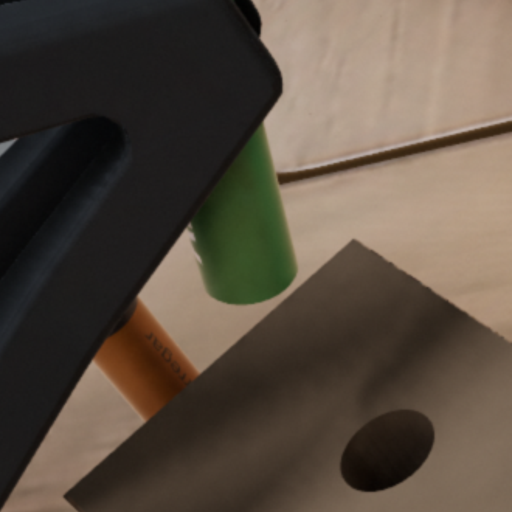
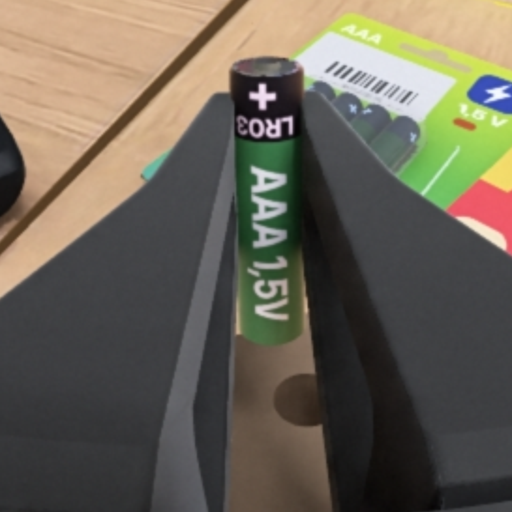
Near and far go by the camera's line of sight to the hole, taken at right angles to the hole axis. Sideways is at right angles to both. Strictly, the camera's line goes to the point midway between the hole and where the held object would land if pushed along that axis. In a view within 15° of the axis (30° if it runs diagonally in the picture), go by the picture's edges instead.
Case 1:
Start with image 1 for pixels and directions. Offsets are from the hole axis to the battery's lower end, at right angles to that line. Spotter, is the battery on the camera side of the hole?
No
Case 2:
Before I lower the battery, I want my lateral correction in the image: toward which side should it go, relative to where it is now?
The right.
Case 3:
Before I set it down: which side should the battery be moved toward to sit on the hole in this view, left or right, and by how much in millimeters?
Right, 0.8 millimeters
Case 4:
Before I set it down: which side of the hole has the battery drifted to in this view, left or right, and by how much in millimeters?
Left, 0.8 millimeters
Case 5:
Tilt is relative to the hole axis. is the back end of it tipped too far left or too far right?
right
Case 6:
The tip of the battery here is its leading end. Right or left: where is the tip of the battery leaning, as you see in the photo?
left
